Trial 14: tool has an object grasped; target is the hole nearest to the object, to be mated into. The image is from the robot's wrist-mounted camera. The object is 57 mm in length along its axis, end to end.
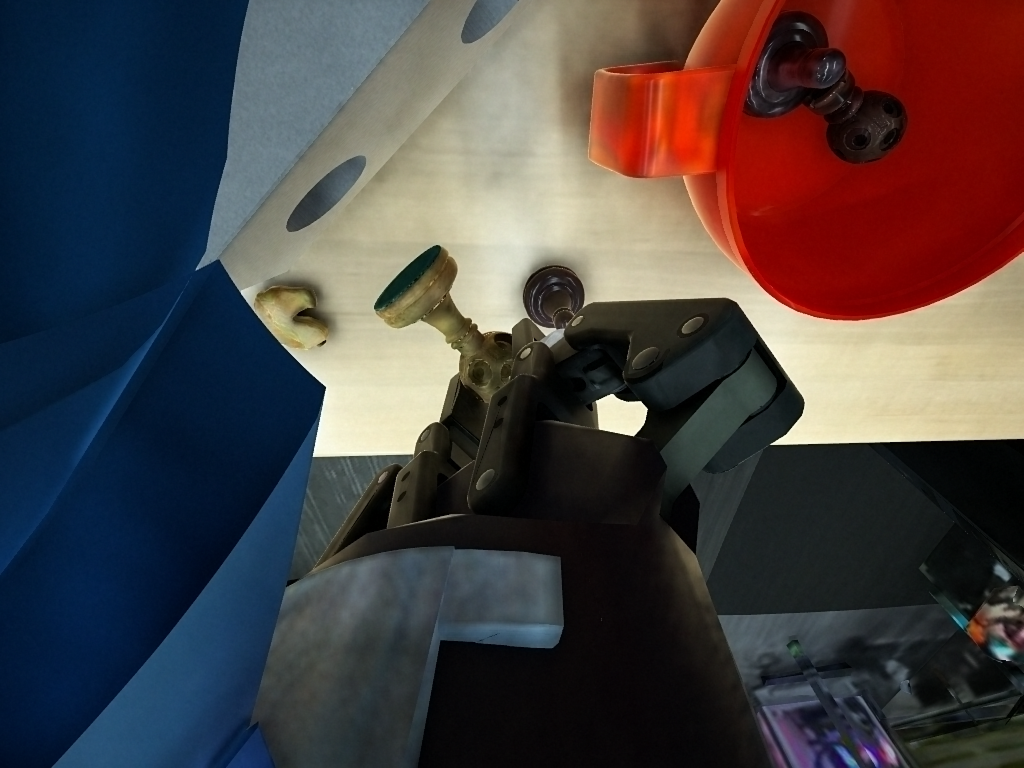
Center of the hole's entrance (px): (327, 194)
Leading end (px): (405, 276)
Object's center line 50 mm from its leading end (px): (502, 376)
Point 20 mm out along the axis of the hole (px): (374, 243)
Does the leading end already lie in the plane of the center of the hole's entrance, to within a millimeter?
No
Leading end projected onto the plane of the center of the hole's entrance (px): (326, 192)
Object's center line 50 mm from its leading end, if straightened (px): (508, 383)
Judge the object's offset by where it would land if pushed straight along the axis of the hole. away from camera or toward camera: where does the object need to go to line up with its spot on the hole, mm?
away from camera, 2.9 mm
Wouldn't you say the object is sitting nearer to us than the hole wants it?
Yes
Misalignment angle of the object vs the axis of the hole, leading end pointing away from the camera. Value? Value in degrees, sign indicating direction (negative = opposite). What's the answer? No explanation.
-10.5
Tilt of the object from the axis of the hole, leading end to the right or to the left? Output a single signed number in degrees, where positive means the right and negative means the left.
-0.4
